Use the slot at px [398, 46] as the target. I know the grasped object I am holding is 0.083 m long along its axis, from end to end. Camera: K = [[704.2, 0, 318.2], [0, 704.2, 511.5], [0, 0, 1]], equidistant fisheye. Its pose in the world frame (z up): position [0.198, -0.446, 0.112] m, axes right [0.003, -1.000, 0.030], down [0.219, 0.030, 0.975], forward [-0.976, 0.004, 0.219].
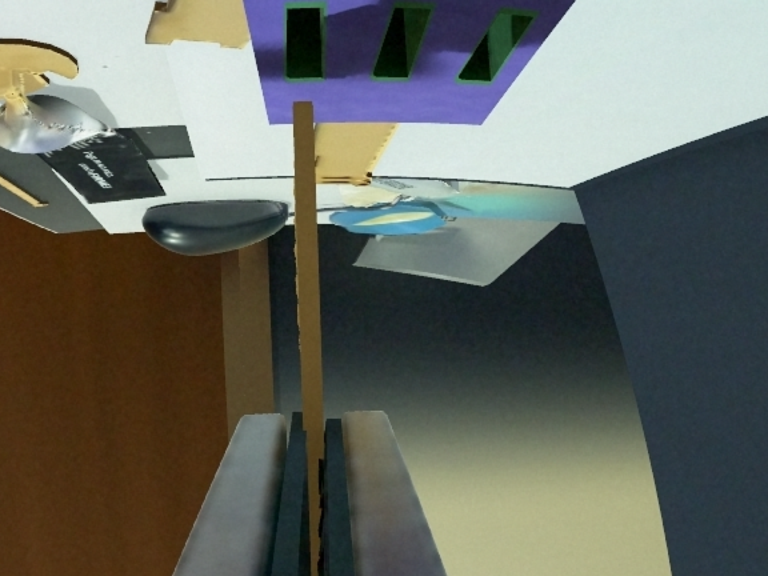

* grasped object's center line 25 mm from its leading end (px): (308, 288)
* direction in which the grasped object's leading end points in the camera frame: [-0.03, -0.97, -0.22]
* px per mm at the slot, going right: 7.4
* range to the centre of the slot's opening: 10.2 cm
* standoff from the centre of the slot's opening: 9 mm
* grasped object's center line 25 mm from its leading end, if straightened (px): (307, 288)
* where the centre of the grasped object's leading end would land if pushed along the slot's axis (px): (301, 57)
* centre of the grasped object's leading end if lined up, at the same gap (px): (401, 103)
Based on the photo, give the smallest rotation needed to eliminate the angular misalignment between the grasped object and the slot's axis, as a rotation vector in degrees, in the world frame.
[0, 0, 0]
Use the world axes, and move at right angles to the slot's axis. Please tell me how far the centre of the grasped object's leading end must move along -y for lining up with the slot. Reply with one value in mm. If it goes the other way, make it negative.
13
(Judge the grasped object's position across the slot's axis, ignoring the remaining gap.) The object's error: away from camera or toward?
Away from the camera.
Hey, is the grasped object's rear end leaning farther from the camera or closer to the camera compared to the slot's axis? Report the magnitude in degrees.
0°
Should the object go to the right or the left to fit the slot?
It should go to the right.
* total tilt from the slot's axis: 0°
